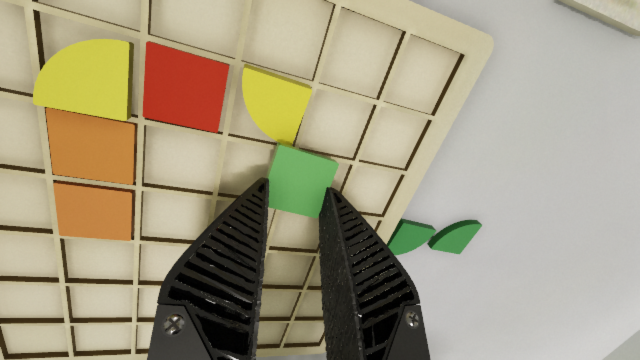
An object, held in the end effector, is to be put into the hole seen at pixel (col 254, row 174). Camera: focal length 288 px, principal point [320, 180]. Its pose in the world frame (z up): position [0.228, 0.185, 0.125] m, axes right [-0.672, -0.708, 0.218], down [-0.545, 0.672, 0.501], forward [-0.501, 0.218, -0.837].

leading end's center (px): [297, 180]
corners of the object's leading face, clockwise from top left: [277, 141], [335, 160], [314, 213], [258, 200]
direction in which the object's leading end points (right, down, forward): [-0.26, -0.34, 0.90]
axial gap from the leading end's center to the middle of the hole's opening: 11.0 mm
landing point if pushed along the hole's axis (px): [293, 168]

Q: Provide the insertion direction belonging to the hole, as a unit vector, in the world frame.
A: [0.00, 0.00, -1.00]

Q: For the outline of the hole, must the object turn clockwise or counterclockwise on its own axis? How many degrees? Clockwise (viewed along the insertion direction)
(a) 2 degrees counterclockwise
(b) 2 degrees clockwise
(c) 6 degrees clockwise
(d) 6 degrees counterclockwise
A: d

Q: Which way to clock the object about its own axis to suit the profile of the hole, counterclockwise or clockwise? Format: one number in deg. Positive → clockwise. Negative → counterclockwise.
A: -6

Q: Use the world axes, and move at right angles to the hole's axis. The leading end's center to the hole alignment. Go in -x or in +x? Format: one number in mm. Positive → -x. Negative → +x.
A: -11.3

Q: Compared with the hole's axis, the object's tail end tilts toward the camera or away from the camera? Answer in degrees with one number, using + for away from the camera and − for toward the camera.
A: -9

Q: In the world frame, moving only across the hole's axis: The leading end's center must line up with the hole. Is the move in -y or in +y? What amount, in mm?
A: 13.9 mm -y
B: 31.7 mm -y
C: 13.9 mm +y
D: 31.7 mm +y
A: C

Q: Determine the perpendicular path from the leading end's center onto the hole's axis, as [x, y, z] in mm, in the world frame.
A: [11.3, 13.9, 0.0]

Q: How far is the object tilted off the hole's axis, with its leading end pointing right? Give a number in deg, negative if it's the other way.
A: -3
